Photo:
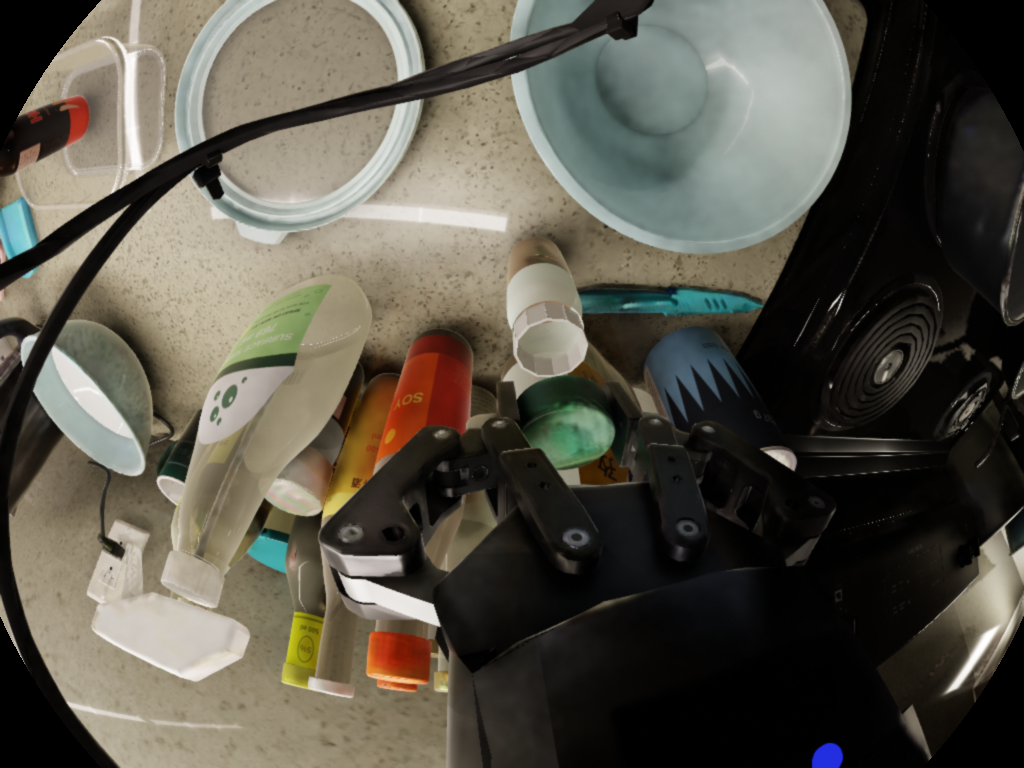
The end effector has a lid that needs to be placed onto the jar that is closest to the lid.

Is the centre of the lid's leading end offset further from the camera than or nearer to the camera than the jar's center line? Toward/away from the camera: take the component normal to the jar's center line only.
Further
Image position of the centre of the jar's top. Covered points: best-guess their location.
x=550, y=349
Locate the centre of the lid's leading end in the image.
x=560, y=410
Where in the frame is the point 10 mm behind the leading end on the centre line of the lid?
x=563, y=428
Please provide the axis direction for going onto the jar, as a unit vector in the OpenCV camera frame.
[-0.03, -0.67, 0.74]
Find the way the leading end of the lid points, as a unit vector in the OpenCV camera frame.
[-0.04, -0.68, 0.73]
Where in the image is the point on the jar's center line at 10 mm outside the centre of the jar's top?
x=553, y=362
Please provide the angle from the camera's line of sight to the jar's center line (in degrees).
37.7
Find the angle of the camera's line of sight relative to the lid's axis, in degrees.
47.8
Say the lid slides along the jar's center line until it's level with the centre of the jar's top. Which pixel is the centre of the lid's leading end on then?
x=552, y=360
